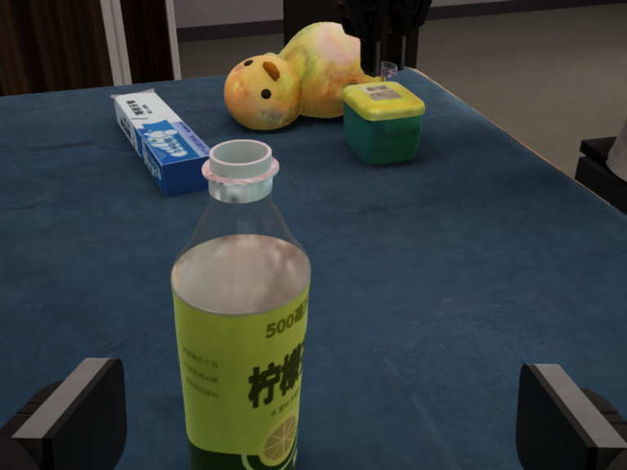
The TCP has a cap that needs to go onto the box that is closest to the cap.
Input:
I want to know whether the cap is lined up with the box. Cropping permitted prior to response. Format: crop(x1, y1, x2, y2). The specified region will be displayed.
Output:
crop(330, 30, 450, 150)
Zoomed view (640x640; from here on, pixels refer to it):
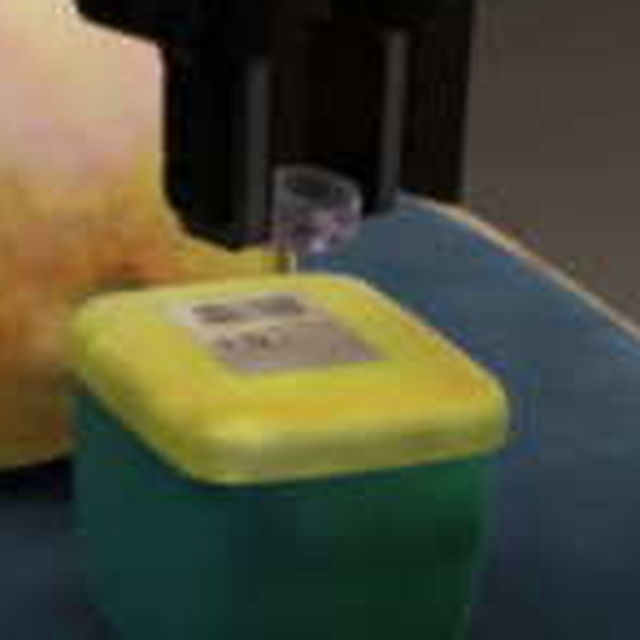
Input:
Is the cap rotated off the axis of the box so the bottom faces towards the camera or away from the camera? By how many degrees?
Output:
away, 4°
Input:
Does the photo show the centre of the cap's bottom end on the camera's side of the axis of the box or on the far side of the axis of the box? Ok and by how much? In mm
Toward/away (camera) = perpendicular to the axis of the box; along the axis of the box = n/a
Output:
Unclear from this view: probably between 8.0 mm to the camera's side and 4.0 mm to the far side. A closer look or another angle would help.
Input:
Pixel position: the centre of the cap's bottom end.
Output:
x=287, y=227
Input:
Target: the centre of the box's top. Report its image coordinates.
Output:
x=281, y=334
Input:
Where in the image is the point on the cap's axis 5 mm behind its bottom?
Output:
x=289, y=203
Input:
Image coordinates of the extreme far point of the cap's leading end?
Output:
x=288, y=201
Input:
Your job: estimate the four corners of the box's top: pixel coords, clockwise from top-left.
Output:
x=87, y=295, x=340, y=266, x=488, y=377, x=216, y=410
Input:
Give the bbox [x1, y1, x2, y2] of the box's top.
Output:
[87, 266, 488, 410]
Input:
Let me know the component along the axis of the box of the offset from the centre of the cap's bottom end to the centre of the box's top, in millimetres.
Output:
23.3 mm
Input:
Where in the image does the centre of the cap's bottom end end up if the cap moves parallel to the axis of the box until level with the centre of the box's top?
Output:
x=281, y=337
